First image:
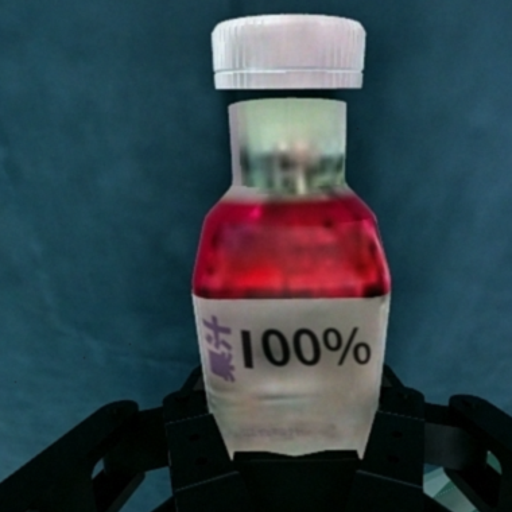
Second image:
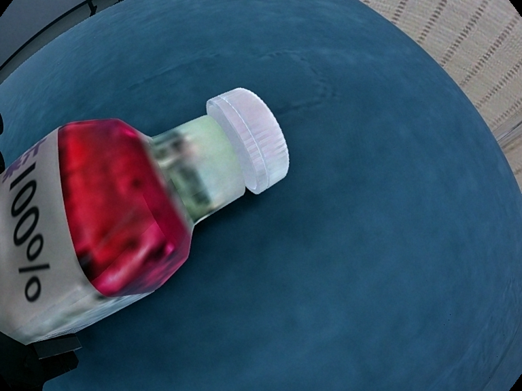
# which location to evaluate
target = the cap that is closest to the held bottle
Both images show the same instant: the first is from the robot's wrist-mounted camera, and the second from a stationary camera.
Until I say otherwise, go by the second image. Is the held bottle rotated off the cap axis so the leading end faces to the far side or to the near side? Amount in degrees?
far side, 7 deg

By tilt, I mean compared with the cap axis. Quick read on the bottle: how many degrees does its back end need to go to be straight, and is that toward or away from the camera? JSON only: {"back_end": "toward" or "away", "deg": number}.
{"back_end": "away", "deg": 7}

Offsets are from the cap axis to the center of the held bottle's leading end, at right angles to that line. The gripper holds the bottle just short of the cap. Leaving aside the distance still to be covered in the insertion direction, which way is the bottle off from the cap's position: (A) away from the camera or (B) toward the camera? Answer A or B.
A
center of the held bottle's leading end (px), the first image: (287, 105)
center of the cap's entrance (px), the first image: (288, 87)
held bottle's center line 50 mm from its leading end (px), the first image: (289, 270)
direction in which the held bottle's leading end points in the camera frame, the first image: [-0.02, -0.91, -0.42]
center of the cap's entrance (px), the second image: (231, 148)
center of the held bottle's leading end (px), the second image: (221, 156)
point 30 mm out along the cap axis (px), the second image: (159, 189)
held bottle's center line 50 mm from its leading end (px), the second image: (103, 221)
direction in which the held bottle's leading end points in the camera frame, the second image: [0.81, -0.47, 0.34]
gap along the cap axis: 4.2 mm
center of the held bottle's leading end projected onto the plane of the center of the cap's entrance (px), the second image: (231, 150)
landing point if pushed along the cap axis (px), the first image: (287, 87)
